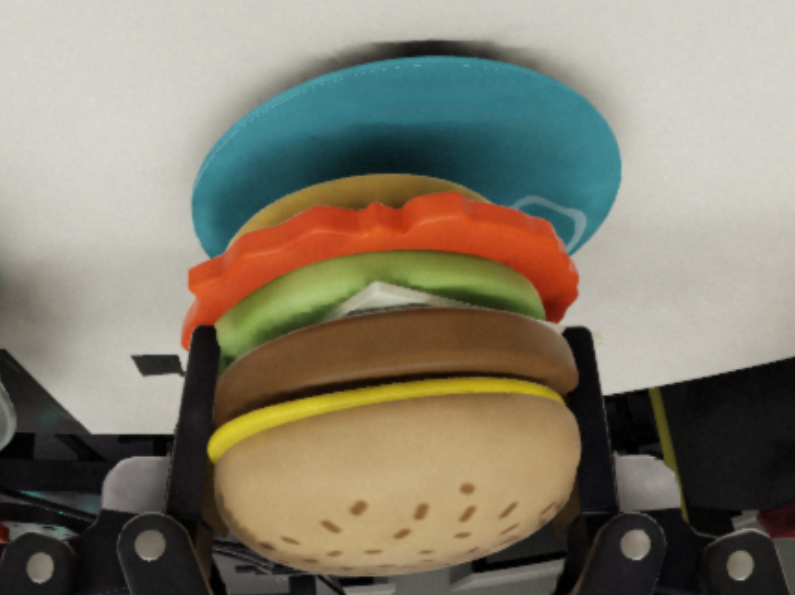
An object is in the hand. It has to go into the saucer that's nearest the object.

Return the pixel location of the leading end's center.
[368, 256]
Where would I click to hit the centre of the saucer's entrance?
[415, 220]
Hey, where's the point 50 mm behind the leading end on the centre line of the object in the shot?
[397, 485]
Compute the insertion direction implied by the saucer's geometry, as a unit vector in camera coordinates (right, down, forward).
[-0.09, -0.78, 0.62]
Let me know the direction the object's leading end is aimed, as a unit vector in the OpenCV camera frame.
[-0.11, -0.75, 0.65]
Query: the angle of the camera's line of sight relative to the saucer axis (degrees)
57°
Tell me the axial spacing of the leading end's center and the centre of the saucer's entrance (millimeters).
10.2 mm
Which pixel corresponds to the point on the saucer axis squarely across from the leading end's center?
[421, 258]
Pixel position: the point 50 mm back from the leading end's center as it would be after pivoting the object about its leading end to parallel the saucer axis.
[392, 487]
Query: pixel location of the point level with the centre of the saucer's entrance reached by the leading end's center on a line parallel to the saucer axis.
[364, 217]
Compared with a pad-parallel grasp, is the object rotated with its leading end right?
no
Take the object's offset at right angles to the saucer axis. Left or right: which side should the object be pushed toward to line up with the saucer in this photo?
right
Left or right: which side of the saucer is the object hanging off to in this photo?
left
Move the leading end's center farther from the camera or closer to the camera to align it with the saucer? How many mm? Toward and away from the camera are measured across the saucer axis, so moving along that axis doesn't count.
farther, 3.7 mm
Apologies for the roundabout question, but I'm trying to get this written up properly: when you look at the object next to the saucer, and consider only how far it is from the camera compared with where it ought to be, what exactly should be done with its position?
Move it farther from the camera
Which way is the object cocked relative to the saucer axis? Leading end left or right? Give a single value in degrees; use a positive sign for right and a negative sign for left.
-1
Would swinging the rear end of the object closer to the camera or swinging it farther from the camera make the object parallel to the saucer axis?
farther
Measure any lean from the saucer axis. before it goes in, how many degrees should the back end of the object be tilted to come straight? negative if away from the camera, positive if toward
-2°
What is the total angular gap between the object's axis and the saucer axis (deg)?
2°
